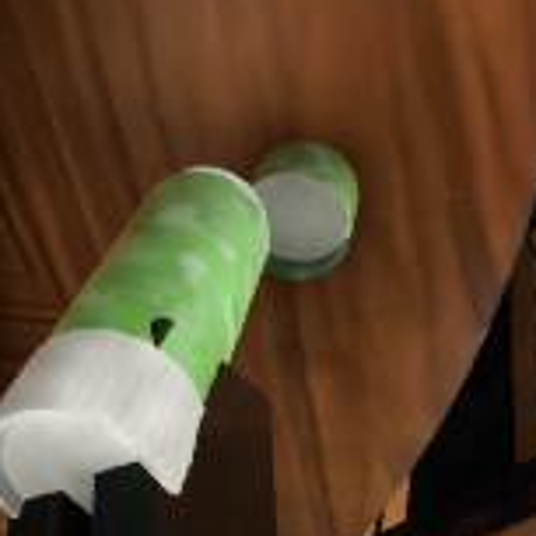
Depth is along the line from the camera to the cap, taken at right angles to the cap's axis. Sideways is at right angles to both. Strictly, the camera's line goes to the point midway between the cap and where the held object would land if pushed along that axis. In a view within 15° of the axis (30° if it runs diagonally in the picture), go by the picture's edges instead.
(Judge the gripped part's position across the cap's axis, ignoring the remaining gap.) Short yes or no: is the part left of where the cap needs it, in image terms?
Yes
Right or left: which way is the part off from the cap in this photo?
It's off to the left.
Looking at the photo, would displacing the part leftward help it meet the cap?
No
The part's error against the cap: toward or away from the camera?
Toward
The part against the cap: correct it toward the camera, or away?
away
